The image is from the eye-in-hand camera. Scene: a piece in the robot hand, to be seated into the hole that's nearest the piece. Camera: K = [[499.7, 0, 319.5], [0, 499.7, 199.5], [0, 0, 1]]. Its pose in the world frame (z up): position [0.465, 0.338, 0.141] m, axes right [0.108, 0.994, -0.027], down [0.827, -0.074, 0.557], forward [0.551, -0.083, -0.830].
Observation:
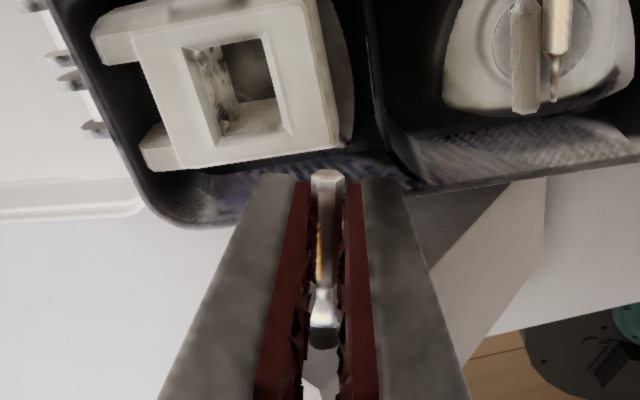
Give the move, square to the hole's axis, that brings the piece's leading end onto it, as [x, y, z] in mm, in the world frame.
[0.0, 0.1, 0.1]
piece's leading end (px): [323, 326]

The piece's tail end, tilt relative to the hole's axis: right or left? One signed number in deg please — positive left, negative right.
-13.3

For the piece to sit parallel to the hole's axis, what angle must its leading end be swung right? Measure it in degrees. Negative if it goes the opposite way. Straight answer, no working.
13.3
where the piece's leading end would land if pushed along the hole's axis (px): [325, 333]
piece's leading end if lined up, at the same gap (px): [323, 326]
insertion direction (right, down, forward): [0.20, 0.82, 0.54]

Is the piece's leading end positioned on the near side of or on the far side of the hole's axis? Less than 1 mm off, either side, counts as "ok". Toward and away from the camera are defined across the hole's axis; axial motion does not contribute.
ok
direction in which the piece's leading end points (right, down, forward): [-0.02, 0.88, 0.47]
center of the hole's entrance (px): [326, 334]
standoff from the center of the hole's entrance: 0.0018 m

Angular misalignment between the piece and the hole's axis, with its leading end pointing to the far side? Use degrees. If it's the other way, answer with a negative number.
-2.6

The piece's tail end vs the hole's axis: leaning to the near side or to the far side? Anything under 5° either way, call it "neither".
neither

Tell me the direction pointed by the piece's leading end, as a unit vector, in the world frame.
[0.99, -0.12, 0.10]

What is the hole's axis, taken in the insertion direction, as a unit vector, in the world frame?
[1.00, 0.09, 0.00]
